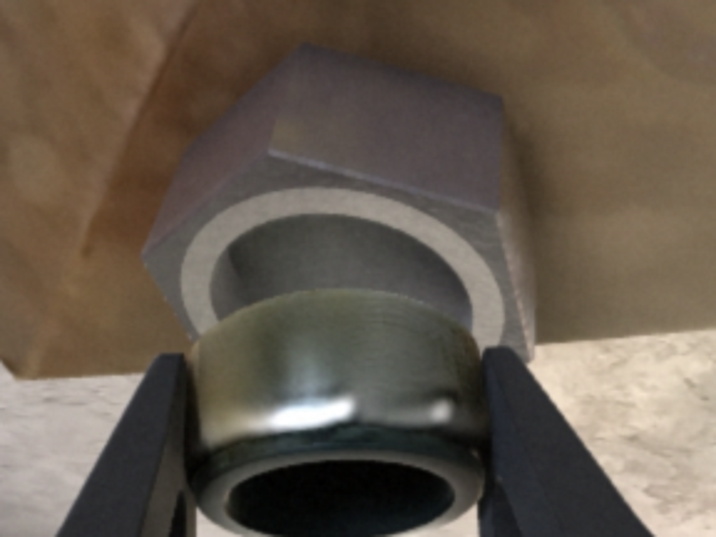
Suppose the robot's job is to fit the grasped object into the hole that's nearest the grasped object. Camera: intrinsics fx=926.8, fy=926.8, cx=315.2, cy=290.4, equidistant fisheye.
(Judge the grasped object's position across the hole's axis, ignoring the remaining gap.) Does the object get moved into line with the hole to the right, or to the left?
left

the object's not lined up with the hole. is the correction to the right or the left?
to the left

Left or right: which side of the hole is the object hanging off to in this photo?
right

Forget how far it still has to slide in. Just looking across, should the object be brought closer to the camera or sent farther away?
farther away

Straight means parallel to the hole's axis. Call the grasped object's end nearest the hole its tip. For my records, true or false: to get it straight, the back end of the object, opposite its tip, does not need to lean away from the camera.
True

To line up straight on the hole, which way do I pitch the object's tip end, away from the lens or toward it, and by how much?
Away from the lens, 7.5°

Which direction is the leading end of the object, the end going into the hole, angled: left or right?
left

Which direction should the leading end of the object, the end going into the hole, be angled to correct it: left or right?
right

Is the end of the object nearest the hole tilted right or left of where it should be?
left
